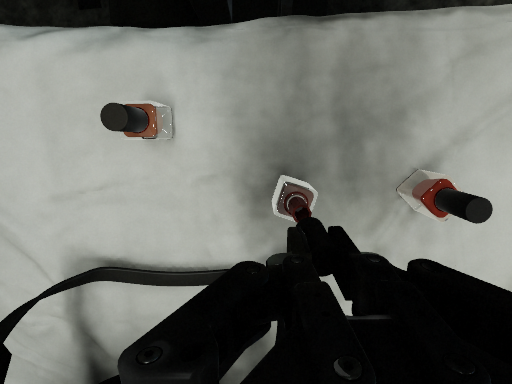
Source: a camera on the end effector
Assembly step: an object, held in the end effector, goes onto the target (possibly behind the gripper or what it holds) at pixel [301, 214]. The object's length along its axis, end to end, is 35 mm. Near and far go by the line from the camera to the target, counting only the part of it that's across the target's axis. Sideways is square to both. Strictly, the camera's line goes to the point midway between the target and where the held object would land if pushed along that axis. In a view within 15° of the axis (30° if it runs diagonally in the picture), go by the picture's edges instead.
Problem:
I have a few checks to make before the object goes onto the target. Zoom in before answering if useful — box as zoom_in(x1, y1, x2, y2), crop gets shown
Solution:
zoom_in(260, 180, 360, 280)
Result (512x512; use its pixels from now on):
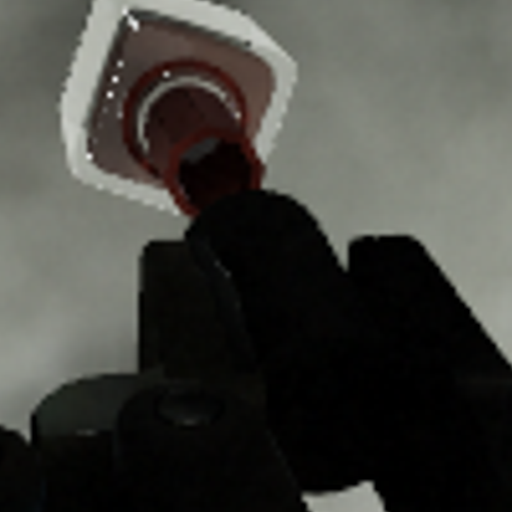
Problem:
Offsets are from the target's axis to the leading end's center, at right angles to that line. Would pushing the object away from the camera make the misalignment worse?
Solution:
Yes
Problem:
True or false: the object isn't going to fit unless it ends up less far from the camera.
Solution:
True
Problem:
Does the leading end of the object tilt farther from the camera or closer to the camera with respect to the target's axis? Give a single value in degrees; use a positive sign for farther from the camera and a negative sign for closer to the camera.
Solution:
-8
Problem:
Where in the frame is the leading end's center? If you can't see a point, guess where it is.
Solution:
[251, 257]
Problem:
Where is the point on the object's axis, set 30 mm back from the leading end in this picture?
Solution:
[312, 393]
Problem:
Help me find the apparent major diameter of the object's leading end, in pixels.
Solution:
151 px
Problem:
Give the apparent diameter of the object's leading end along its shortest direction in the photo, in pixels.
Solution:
134 px
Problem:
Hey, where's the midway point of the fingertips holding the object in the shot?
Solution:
[273, 323]
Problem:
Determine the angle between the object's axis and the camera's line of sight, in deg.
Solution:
27 degrees
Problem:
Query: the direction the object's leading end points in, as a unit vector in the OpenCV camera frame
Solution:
[-0.03, -0.31, 0.95]
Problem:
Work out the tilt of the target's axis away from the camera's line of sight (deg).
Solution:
16 degrees
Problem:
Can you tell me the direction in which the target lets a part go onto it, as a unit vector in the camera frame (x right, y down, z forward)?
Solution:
[0.01, -0.17, 0.99]
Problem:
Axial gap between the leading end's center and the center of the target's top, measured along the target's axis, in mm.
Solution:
20 mm
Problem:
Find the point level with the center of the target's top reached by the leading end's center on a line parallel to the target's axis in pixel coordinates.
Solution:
[226, 211]
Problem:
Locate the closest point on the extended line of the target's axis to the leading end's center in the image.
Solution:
[238, 218]
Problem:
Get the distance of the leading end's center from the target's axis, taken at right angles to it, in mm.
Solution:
5 mm
